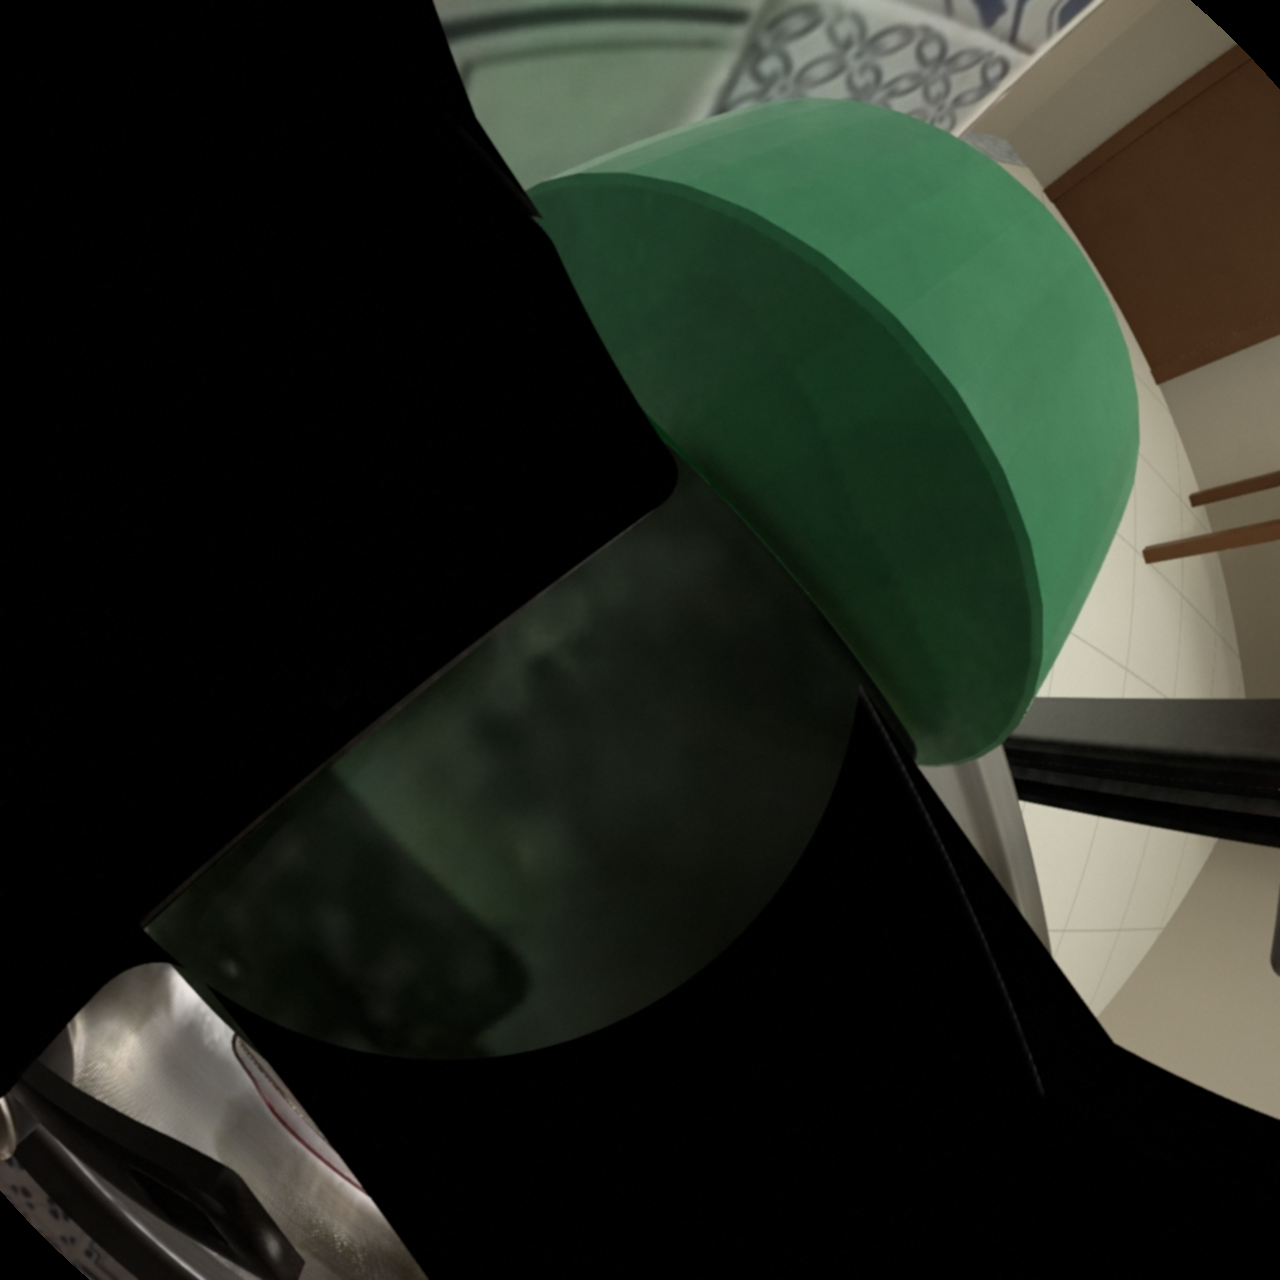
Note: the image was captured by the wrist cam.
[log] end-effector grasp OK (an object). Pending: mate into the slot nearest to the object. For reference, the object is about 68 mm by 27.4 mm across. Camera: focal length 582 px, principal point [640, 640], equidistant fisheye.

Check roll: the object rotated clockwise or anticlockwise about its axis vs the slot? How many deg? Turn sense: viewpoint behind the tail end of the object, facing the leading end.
0 deg
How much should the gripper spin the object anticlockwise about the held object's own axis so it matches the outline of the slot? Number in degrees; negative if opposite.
0
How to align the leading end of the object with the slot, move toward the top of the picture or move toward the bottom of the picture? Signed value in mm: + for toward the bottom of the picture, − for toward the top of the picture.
-19.3
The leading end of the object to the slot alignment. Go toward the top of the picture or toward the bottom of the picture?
up
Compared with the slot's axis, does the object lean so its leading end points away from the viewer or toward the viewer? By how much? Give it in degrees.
3 deg away
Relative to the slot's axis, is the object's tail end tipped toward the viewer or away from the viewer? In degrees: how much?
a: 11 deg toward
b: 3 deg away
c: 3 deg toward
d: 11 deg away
c
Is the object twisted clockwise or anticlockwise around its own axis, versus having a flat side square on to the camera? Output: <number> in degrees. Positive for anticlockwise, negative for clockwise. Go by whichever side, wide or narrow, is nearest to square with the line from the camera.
-15
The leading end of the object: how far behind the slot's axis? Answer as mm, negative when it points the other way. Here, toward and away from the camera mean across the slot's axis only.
-4.9
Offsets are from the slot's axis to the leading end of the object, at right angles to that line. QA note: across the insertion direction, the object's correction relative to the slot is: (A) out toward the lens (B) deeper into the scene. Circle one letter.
B
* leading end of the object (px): [775, 608]
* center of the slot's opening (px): [695, 527]
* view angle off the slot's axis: 67 deg
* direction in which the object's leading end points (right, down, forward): [0.69, -0.67, 0.26]
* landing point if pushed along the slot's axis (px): [783, 599]
